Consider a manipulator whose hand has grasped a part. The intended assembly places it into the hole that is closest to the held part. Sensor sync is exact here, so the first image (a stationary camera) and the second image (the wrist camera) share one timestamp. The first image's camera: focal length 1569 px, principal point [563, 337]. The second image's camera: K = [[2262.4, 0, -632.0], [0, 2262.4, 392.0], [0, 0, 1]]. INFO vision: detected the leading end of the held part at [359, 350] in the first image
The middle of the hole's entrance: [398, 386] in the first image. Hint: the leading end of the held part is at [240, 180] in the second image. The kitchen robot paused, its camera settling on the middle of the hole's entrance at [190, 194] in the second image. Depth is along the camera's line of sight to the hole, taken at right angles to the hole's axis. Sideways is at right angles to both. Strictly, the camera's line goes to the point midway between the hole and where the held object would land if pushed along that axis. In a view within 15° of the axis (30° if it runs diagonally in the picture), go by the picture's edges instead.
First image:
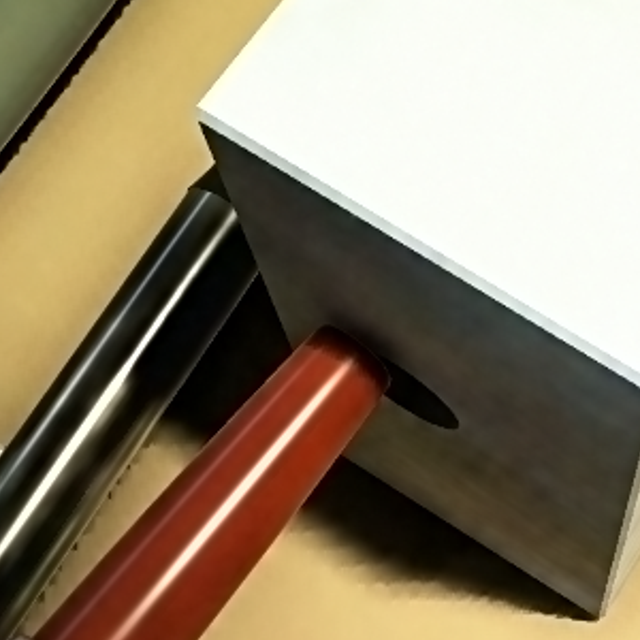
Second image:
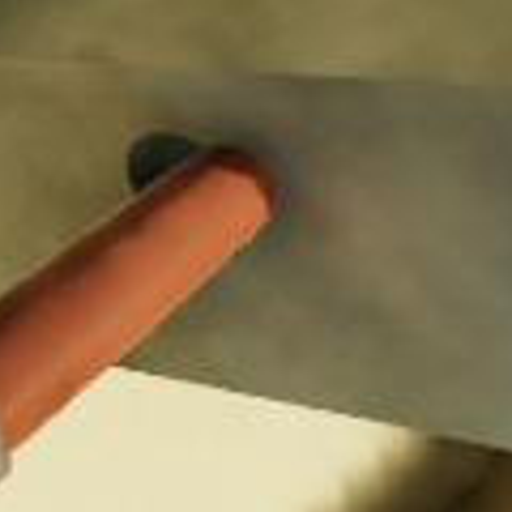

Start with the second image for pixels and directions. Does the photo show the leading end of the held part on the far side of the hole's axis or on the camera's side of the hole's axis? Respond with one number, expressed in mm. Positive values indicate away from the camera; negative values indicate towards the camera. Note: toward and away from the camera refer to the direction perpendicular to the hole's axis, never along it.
-7
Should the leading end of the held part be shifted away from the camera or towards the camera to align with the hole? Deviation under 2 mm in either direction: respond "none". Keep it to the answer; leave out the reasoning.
away
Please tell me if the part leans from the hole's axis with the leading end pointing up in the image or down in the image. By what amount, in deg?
4° down
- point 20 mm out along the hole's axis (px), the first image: [265, 573]
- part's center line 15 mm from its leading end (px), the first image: [244, 488]
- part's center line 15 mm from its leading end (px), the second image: [116, 280]
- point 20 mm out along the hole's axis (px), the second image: [39, 339]
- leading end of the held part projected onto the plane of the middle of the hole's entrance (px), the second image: [246, 174]
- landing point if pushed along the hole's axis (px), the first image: [364, 343]
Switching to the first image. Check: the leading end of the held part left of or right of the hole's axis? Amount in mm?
5 mm left
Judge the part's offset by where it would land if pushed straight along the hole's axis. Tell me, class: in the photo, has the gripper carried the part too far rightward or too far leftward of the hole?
It has carried it too far leftward.
